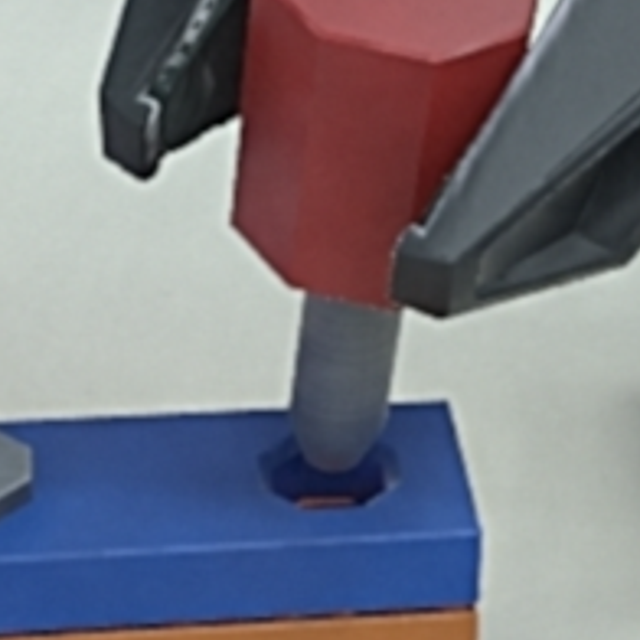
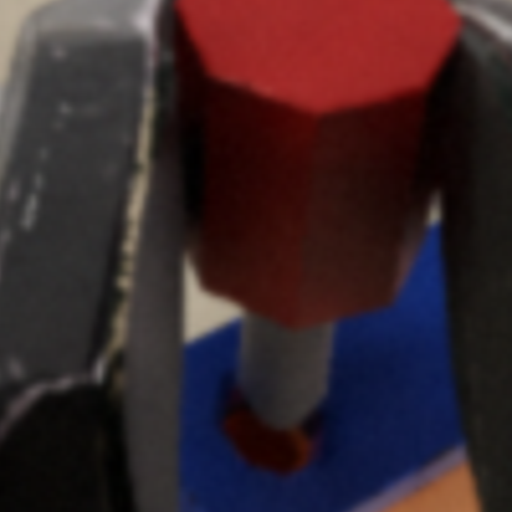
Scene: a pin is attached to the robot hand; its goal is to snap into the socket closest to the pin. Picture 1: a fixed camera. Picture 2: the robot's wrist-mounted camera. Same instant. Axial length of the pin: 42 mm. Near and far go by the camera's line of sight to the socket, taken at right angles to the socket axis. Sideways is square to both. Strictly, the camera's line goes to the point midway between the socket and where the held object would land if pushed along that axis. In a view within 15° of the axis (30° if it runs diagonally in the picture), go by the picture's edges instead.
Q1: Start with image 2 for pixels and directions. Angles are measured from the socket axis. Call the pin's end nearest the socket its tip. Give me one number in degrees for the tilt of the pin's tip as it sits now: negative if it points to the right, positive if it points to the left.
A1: -13°

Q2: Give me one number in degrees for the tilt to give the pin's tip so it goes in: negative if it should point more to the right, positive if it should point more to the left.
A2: +13°

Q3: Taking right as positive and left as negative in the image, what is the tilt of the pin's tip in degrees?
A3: 13°

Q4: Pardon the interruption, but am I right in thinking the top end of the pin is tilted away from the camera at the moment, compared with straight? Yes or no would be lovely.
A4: Yes

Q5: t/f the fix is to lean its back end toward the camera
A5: true

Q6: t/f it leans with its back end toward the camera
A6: false
